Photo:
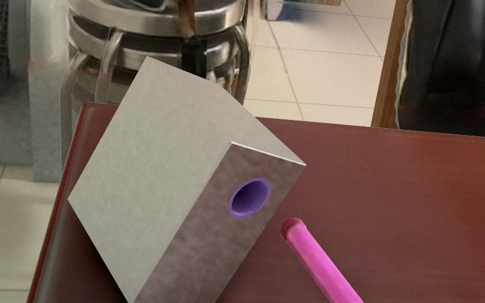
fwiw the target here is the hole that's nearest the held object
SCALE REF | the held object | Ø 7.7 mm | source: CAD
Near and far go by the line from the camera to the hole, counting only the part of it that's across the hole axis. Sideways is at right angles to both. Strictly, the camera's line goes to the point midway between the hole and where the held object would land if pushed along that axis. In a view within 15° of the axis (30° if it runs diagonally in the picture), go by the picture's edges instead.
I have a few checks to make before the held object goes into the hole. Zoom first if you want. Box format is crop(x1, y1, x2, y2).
crop(200, 120, 380, 300)
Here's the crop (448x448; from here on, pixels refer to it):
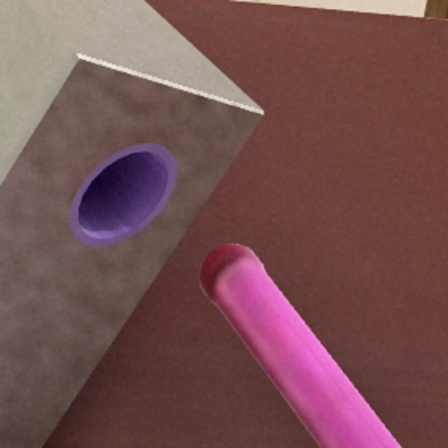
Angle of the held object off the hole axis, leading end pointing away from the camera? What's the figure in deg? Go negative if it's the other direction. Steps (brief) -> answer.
If it were straight, the held object would be seen about 57° from end-on
It's seen about 59° from end-on
Its tail end leans 59 - 57 = 2° farther from the camera, so its leading end points closer to the camera
Final answer: -2
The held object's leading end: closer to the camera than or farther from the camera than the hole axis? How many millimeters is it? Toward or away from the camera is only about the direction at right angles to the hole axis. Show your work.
Leading end at (220, 260), hole at (123, 195)
Gap along the axis ≈ 12.8 mm
Pushed straight in, it lands at (162, 199)
Its miss has a component of 28.9 px farther from the camera
Scale that way ≈ 4.68 px/mm
Offset = 28.9 / 4.68 = 6.2 mm
Final answer: 6.2 mm farther
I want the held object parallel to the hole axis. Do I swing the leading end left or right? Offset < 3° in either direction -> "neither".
left
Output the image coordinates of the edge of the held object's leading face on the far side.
(231, 272)
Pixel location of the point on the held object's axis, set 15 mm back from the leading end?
(286, 349)
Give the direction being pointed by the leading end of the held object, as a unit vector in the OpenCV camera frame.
[-0.47, -0.62, 0.63]
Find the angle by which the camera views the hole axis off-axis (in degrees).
53
